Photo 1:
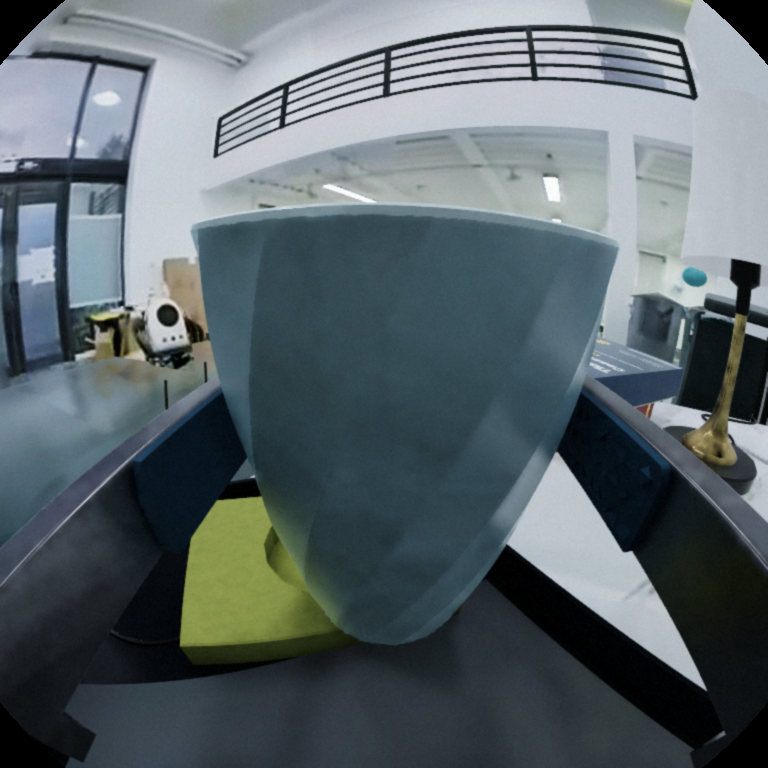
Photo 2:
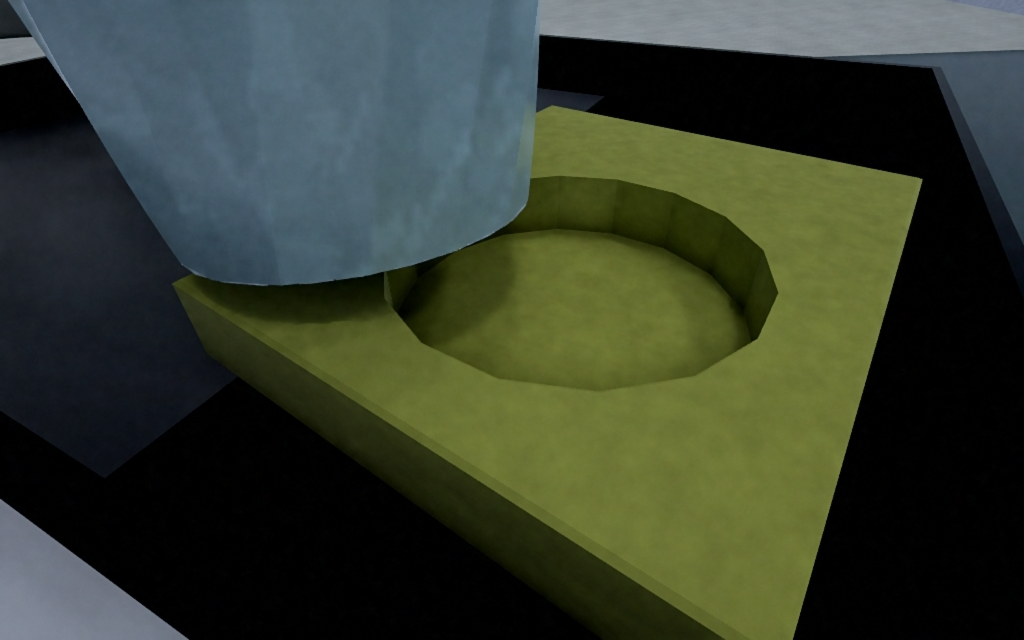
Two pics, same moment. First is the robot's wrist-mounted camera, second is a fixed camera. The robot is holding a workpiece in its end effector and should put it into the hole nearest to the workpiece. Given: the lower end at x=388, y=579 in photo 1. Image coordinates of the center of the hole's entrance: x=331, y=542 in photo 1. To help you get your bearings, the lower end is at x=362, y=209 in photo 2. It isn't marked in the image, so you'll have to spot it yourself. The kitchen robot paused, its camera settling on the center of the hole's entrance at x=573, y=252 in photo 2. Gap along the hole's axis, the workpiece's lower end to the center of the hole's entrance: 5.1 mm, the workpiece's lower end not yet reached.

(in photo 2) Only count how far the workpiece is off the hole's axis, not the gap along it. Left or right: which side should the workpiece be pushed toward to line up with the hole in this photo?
right
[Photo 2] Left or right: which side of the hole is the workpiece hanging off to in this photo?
left
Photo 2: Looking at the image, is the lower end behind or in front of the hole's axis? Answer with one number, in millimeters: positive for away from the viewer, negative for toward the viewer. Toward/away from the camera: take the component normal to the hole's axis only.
10.9
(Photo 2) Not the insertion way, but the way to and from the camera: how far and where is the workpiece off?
10.9 mm too far from the camera
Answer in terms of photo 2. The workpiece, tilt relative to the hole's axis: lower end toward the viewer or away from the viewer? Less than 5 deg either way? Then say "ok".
Toward
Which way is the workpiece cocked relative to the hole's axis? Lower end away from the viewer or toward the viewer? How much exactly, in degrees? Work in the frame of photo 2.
8.3 deg toward
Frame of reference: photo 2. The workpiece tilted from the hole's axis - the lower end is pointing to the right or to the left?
Right
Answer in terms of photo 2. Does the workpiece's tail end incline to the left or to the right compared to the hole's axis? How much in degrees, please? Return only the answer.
3.7 deg left
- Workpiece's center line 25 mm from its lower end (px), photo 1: x=390, y=544
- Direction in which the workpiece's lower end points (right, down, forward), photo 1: [-0.02, 0.89, 0.45]
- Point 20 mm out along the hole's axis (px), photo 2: x=581, y=135
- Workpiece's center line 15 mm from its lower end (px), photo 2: x=340, y=119
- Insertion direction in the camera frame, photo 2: [0.01, 0.78, 0.62]
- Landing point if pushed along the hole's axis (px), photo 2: x=367, y=234
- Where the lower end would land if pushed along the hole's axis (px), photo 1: x=387, y=587
